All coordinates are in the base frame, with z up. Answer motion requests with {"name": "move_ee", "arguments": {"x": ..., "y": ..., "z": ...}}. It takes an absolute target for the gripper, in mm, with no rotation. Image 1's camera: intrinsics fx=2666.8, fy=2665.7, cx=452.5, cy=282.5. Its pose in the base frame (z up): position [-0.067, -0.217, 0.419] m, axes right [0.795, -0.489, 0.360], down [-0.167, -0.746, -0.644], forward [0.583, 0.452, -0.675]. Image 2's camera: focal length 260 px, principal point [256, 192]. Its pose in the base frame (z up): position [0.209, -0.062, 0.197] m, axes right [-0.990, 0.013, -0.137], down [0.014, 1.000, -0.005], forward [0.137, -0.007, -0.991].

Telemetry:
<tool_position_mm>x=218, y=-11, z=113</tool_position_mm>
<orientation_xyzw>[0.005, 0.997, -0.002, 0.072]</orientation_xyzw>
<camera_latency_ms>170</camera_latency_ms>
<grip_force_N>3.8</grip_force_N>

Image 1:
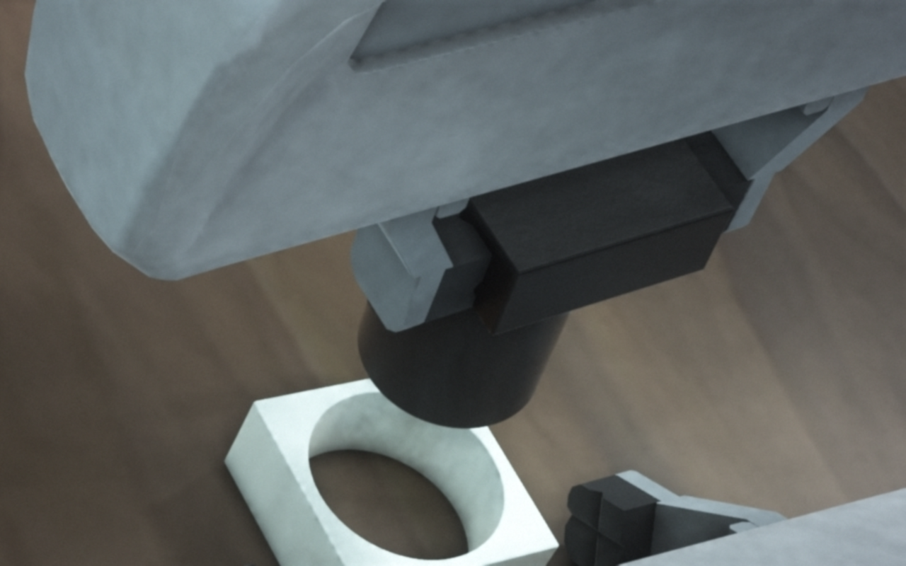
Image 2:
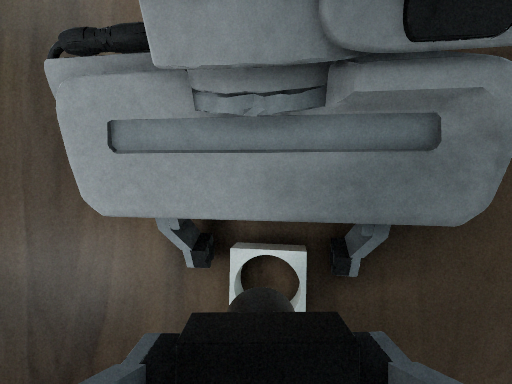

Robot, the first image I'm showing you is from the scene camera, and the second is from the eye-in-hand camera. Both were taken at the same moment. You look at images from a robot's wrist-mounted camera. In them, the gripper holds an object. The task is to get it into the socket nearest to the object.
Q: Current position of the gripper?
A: x=218, y=-11, z=113
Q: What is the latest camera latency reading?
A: 170 ms
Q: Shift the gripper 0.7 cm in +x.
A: {"name": "move_ee", "arguments": {"x": 225, "y": -11, "z": 113}}
